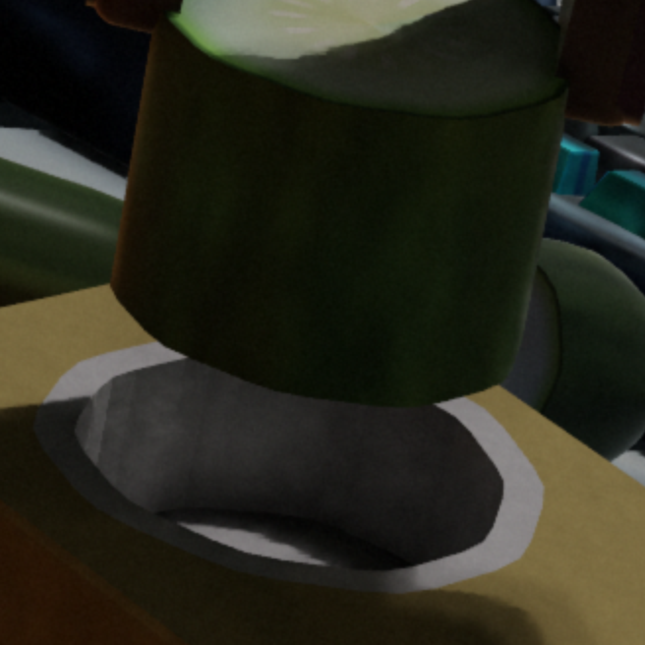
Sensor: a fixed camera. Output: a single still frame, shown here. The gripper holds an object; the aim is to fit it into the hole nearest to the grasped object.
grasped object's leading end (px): (320, 307)
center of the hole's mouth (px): (294, 457)
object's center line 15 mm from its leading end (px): (354, 123)
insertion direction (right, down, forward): [-0.16, 0.87, 0.47]
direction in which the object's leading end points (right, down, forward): [-0.15, 0.88, 0.45]
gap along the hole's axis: 14.0 mm
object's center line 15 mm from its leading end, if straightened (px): (357, 125)
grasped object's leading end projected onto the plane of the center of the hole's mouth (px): (286, 473)

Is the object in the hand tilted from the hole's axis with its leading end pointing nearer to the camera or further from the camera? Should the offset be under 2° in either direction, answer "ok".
ok

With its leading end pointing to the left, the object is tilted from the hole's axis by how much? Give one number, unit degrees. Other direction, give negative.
-1

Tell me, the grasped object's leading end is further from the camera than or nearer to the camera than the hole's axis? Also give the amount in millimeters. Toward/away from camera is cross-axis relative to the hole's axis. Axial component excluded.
nearer, 2.7 mm

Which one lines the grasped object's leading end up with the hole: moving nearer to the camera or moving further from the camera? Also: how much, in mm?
further, 2.7 mm
